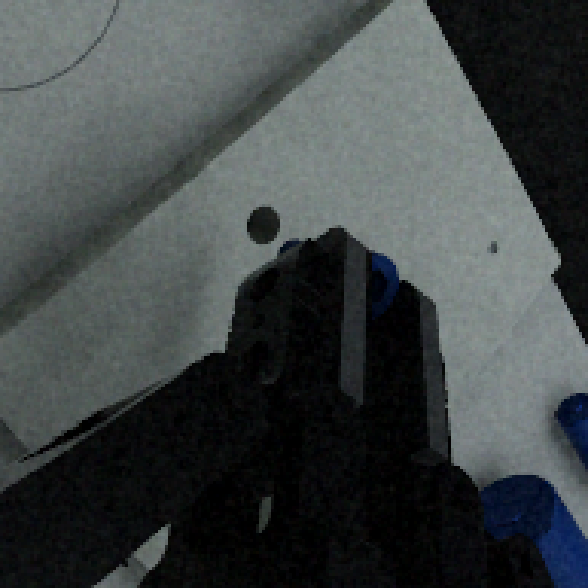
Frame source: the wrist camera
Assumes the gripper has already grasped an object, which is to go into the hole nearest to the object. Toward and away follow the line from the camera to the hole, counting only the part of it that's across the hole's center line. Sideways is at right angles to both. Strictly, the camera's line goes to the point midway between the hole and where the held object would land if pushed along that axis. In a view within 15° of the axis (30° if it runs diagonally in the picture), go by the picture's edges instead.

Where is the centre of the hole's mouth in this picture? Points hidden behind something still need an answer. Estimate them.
(264, 225)

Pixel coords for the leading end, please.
(292, 256)

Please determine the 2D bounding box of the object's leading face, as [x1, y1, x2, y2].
[275, 238, 308, 275]

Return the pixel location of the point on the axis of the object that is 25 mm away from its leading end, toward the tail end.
(366, 285)

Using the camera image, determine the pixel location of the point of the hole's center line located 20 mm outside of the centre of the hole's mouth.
(315, 234)

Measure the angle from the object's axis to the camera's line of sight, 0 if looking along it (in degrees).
35°

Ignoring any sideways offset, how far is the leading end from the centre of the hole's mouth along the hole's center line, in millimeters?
25 mm

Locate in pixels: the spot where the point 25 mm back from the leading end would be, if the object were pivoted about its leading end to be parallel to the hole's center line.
(371, 273)

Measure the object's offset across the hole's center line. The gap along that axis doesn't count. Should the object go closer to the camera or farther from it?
Farther

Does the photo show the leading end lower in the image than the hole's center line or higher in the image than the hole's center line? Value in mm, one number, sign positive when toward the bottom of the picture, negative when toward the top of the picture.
+5

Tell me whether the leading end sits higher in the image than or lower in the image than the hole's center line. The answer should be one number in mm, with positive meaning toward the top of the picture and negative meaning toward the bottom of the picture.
-5

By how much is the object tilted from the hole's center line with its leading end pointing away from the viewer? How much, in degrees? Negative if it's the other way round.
+1

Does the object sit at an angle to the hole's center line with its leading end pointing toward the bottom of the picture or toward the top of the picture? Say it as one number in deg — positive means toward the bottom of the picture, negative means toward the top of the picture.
-5
